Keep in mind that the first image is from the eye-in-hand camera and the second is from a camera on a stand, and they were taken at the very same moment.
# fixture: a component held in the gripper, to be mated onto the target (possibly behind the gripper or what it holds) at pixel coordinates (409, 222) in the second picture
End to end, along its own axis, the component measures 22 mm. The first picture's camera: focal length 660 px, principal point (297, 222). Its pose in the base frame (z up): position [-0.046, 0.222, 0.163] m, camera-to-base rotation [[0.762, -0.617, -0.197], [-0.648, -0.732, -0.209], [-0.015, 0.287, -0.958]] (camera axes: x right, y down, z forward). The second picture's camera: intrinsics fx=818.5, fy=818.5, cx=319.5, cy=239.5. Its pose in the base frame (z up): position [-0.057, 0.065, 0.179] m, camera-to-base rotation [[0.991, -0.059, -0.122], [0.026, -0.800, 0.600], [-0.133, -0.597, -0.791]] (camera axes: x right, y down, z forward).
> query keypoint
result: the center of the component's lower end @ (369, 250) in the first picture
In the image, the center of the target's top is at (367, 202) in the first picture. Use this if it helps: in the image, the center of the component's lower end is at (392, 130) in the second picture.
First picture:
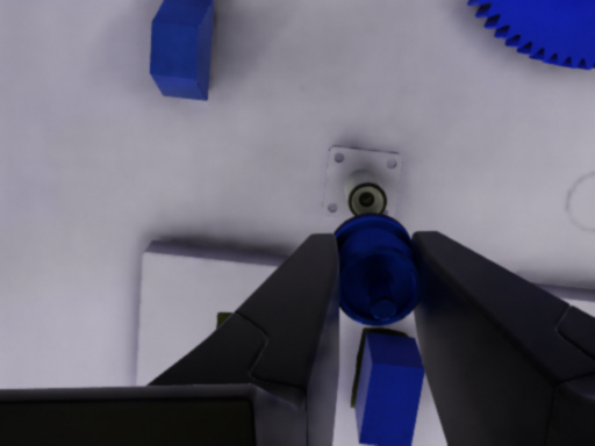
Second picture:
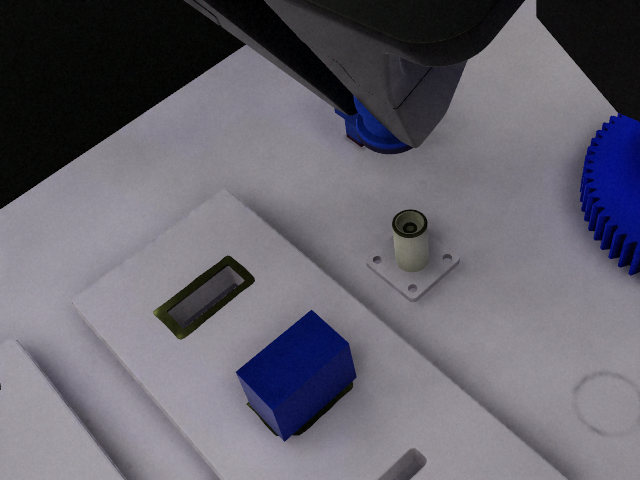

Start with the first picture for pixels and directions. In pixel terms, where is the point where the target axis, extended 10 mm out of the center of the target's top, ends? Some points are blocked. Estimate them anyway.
(371, 214)

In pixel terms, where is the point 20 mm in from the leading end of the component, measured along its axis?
(382, 302)

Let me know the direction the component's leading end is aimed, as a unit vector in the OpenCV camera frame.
[0.01, -0.33, 0.94]

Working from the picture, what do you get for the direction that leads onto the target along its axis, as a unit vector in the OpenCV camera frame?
[0.01, -0.29, 0.96]

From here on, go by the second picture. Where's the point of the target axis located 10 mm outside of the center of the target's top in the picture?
(407, 195)

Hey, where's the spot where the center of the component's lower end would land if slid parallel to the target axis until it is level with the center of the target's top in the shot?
(400, 219)

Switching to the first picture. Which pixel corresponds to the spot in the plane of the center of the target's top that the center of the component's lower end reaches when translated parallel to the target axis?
(357, 205)

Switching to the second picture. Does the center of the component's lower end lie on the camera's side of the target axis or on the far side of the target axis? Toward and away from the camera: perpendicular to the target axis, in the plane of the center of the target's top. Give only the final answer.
Far side

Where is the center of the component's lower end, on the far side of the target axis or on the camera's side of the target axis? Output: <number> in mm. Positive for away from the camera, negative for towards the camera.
+1.0
